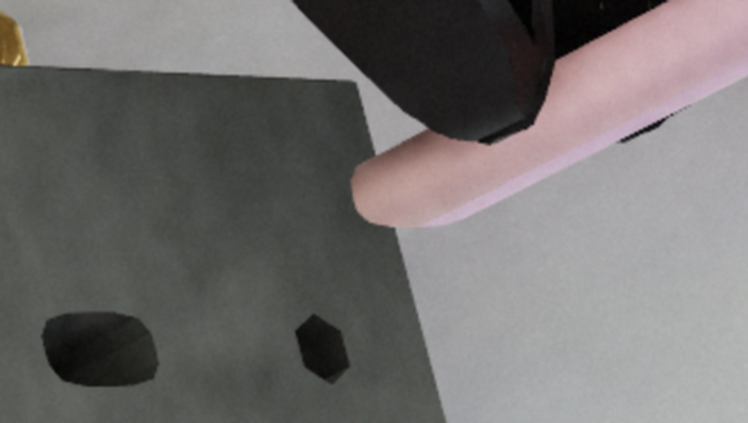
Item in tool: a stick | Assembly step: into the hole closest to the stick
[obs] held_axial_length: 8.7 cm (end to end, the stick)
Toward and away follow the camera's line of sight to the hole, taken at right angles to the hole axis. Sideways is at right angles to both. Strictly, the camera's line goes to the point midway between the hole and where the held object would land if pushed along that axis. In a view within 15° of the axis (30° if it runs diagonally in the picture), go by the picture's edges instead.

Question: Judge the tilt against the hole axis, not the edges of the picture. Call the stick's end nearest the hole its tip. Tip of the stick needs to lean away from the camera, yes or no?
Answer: No
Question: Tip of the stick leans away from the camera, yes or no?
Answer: Yes
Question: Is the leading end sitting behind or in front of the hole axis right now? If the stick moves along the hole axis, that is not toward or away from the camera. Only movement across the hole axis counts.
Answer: behind
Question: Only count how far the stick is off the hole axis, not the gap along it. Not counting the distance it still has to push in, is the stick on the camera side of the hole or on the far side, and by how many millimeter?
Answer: On the far side, 8.3 mm.
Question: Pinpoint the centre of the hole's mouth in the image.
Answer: [100, 349]
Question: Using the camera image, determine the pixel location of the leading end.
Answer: [396, 200]
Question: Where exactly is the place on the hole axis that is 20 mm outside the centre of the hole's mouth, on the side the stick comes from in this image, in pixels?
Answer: [266, 264]
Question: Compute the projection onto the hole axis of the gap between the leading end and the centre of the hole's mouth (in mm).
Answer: 27.9
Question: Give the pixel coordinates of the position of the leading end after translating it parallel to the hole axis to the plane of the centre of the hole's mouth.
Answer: [161, 320]
